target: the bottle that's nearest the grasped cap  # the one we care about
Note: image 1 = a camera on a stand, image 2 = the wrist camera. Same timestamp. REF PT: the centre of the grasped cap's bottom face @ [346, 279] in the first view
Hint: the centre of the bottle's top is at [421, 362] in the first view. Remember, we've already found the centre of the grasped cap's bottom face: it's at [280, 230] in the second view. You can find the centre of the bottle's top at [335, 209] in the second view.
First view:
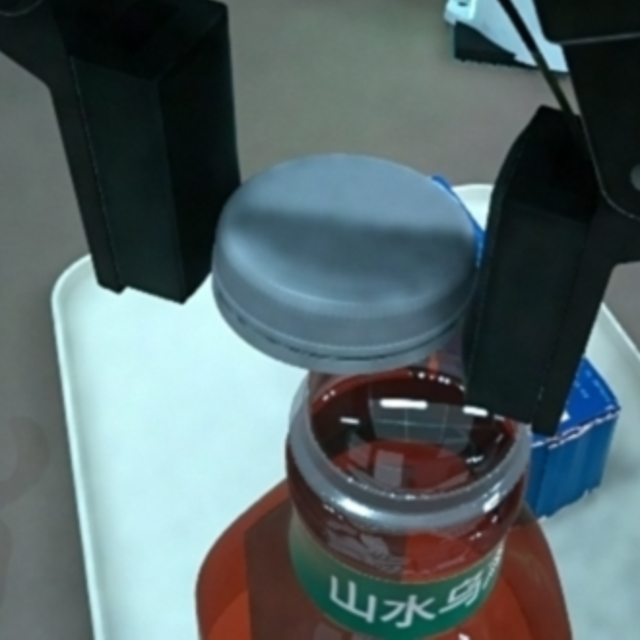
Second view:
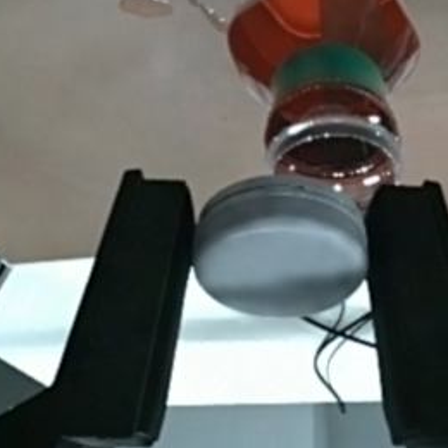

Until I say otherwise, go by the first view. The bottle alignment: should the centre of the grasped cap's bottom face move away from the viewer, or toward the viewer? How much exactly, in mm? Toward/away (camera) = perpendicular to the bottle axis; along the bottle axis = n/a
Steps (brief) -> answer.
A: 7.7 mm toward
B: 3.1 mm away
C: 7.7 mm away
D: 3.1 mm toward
The first view: leading end at [346, 279], bottle at [421, 362]
The second view: leading end at [280, 230], bottle at [335, 209]
Let g be the gap along the axis, d the offset away from the first view's camera, and s the offset to the right in the first view
s ≈ -13.0 mm
In the first view it looks 11.4 mm out along the axis: 0.66 g + 0.75 d + 0.05 s = 11.4
In the second view it looks 4.3 mm out along the axis: 0.82 g - 0.56 d - 0.06 s = 4.3
Solving: g = 9.5 mm, d = 7.7 mm
=> A

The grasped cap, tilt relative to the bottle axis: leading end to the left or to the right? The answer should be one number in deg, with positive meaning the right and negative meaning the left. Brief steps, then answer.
Leading end at [346, 279]
10 mm back along its center line: [352, 230]
If it were straight, that would be at [349, 232]
The difference has a component of 3.5 px to the right
At about 6.7 px/mm, that's 3.5 / 6.7 = 0.5 mm
Its back end leans asin(0.5 / 10) = 3° that way, so its leading end points to the left
=> -3

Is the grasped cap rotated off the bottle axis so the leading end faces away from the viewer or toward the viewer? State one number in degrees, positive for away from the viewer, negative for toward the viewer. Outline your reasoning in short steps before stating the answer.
Leading end at [346, 279]
10 mm back along its center line: [352, 230]
If it were straight, that would be at [349, 232]
The difference has a component of 1.9 px away from the viewer
At about 4.36 px/mm, that's 1.9 / 4.36 = 0.4 mm
Its back end leans asin(0.4 / 10) = 2° that way, so its leading end points toward the viewer
=> -2
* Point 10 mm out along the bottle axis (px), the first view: [426, 318]
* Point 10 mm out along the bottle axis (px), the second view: [338, 244]
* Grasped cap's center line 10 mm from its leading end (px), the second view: [280, 270]
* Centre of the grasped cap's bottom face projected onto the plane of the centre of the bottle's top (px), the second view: [282, 197]
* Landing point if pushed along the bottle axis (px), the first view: [343, 321]

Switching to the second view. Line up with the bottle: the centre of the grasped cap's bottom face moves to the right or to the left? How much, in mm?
Right, 14.1 mm
